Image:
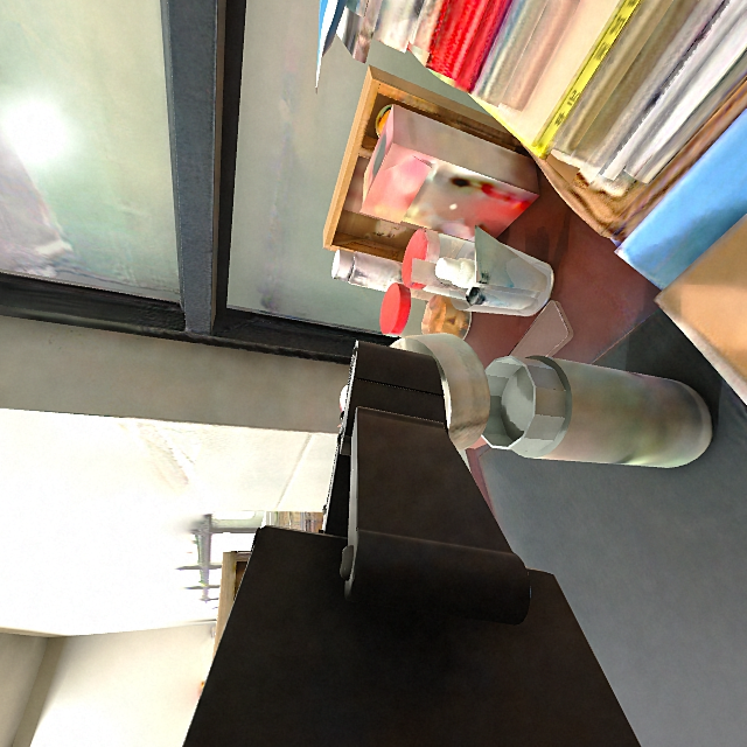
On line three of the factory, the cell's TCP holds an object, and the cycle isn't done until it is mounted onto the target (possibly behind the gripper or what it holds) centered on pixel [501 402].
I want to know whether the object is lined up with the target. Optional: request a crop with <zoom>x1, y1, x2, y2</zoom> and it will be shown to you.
<zoom>340, 260, 610, 530</zoom>
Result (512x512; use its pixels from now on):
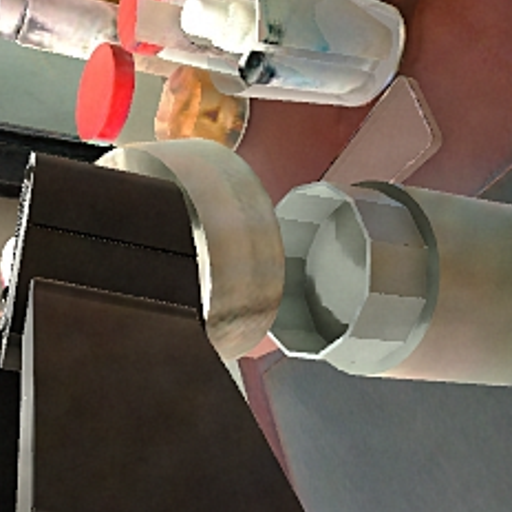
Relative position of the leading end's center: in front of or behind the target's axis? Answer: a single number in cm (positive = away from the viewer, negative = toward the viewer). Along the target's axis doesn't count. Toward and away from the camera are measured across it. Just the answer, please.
-0.96
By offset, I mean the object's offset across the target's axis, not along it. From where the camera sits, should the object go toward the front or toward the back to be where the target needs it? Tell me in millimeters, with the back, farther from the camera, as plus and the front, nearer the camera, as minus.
+9.6 mm
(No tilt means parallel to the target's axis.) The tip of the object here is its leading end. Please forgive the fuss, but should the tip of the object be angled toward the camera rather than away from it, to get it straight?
Yes
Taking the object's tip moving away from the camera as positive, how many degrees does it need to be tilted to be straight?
-13.0°
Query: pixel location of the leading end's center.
[196, 250]
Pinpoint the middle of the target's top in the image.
[305, 269]
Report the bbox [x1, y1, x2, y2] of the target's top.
[253, 181, 370, 359]
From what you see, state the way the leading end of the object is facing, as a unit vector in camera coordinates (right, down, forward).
[0.85, -0.10, 0.52]
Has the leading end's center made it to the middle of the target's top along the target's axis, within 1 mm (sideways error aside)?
No
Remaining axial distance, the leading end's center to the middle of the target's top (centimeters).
4.40 cm
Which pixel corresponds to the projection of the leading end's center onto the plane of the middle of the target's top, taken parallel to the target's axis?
[326, 267]
